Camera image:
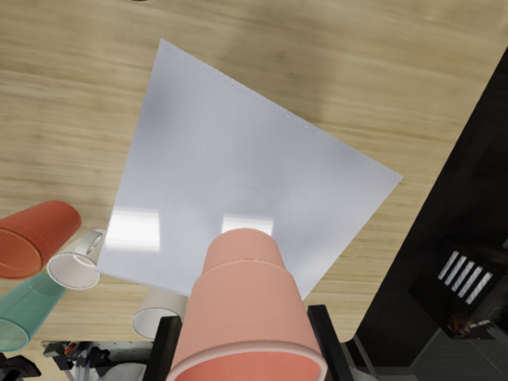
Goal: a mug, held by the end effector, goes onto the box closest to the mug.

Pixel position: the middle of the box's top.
(243, 226)

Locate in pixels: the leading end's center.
(243, 253)

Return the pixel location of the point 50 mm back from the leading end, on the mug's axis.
(246, 338)

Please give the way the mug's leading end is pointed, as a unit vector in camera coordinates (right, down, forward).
[-0.08, -0.51, 0.86]

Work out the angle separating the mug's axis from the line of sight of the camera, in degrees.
47.8°

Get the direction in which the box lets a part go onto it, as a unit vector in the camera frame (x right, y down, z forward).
[-0.08, -0.40, 0.91]

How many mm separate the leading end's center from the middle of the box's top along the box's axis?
16.0 mm

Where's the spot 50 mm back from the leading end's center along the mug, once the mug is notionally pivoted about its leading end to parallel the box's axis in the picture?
(247, 331)

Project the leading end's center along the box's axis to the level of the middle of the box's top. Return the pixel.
(242, 238)

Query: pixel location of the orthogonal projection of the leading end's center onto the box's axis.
(244, 240)

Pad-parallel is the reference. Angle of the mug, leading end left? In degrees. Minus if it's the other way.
0.2

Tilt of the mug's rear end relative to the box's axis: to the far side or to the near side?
far side

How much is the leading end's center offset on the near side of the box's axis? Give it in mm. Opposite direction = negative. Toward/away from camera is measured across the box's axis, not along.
-10.9

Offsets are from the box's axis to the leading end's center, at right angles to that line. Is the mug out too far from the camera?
Yes

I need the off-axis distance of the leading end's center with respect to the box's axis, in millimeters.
10.9 mm
